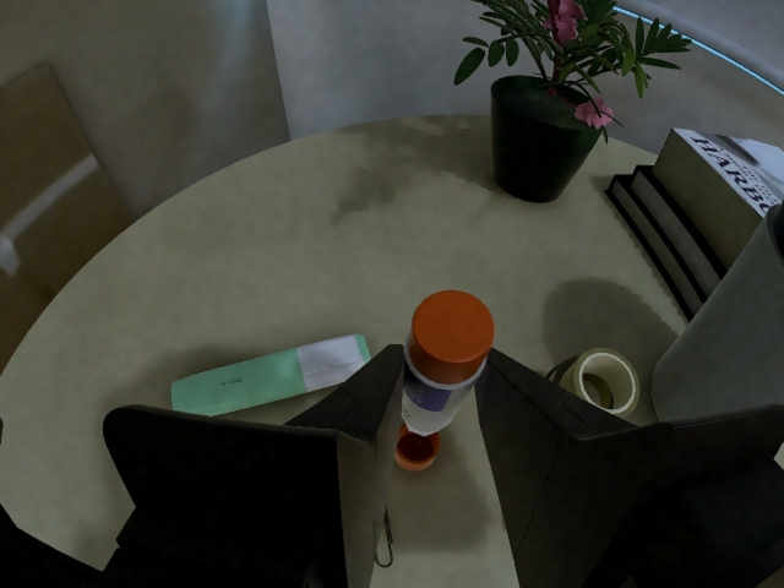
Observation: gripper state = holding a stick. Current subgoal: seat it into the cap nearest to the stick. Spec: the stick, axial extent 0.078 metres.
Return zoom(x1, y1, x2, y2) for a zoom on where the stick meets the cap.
zoom(330, 320, 510, 500)
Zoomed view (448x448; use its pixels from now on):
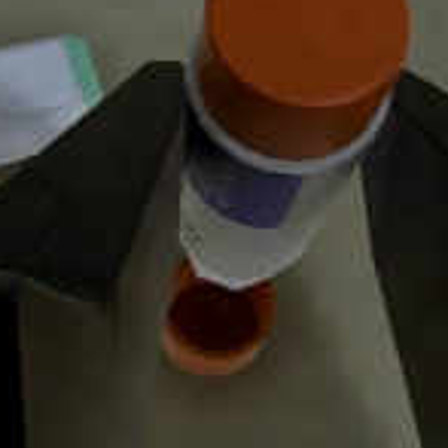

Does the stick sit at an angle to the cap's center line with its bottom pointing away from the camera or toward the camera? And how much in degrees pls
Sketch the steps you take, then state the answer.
If it were straight, the stick would be seen about 19° from end-on
It's seen about 15° from end-on
Its upper end leans 19 - 15 = 4° toward the camera, so its bottom points away from the camera
Answer: Away, 4°

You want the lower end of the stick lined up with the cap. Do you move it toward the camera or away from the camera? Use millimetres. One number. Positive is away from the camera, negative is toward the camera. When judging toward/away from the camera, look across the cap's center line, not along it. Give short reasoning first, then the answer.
Bottom at (235,238), cap at (218,303)
Gap along the axis ≈ 28.3 mm
Pushed straight in, it lands at (221,285)
Its miss has a component of 18.1 px away from the camera
Scale that way ≈ 5.17 px/mm
Offset = 18.1 / 5.17 = 3.5 mm
Answer: -3.5

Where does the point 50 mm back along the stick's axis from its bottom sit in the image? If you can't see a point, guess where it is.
(273,127)

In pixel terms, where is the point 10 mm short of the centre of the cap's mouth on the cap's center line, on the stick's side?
(222,289)
